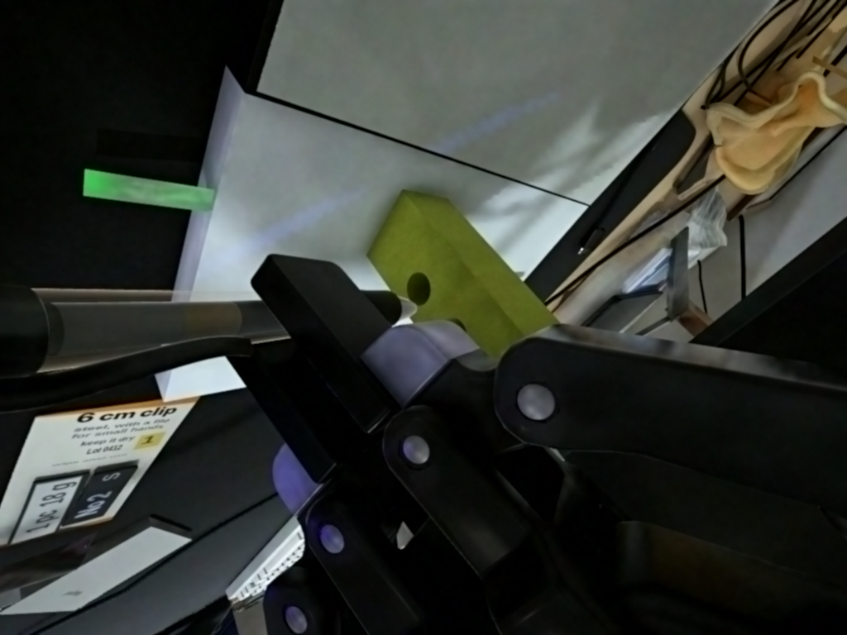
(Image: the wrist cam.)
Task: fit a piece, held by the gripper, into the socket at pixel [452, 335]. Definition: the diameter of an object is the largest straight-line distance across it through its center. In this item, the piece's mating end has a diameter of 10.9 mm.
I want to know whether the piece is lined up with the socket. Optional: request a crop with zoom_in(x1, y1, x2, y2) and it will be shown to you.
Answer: zoom_in(350, 220, 510, 380)
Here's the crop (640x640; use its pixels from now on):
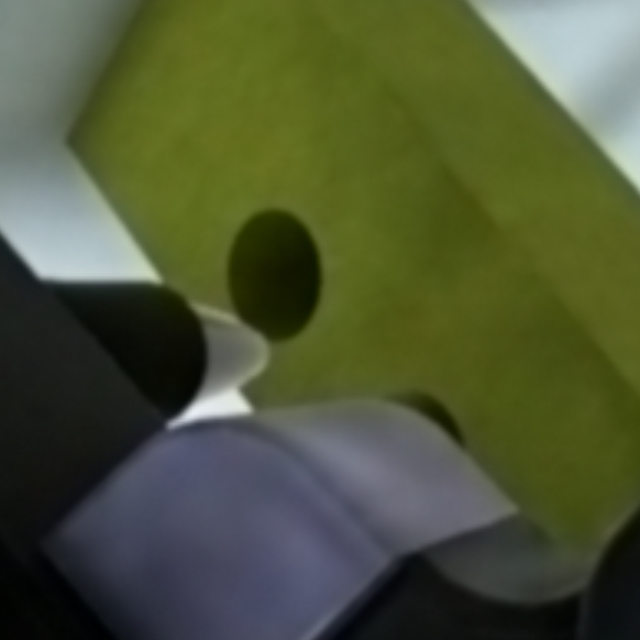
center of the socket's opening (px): (409, 460)
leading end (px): (249, 352)
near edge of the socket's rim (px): (466, 455)
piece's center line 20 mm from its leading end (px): (128, 359)
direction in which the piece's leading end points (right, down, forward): [0.42, -0.04, 0.91]
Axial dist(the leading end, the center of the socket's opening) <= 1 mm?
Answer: no
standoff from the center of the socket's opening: 14.2 mm
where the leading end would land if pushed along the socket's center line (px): (360, 343)
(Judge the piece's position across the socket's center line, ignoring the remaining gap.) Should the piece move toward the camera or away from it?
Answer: toward
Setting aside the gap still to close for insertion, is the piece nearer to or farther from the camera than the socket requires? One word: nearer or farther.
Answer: farther
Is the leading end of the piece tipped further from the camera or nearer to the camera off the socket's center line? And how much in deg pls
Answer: further, 19°
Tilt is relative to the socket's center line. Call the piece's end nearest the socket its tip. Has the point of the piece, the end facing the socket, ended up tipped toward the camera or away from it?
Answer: Away from it
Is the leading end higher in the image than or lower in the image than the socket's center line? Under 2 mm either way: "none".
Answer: higher
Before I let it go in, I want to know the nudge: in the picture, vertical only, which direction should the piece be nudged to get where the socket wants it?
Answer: Down
